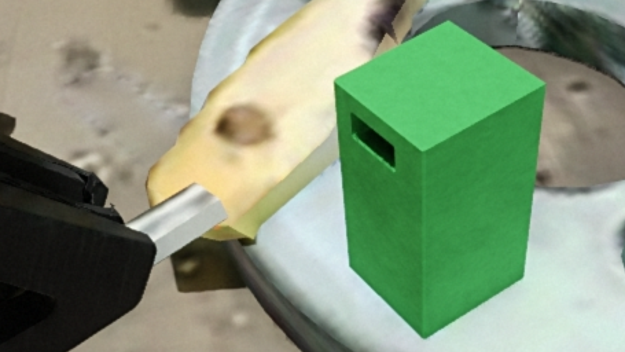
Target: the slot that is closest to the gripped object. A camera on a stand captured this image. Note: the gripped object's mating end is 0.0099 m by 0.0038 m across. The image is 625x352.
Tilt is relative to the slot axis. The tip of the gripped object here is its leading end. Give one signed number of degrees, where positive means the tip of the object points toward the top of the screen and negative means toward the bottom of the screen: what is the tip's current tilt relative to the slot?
4
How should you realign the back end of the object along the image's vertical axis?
Tilt it up
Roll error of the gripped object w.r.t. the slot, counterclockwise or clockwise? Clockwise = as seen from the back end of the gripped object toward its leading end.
counterclockwise
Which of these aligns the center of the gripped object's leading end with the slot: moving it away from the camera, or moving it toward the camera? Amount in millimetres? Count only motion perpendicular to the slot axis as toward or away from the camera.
away, 5.0 mm
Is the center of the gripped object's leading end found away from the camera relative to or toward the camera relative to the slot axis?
toward
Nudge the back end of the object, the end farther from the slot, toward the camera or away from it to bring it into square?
Toward the camera
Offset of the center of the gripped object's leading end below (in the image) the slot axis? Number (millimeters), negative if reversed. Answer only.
-4.0
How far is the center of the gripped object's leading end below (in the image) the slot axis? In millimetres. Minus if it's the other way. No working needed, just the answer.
-4.0
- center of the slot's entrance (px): (372, 141)
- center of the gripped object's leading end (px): (211, 198)
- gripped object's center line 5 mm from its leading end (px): (184, 216)
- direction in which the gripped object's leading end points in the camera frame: [0.82, -0.53, 0.21]
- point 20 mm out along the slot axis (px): (271, 196)
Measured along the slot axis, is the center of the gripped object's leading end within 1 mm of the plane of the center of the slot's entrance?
no
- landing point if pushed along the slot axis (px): (373, 113)
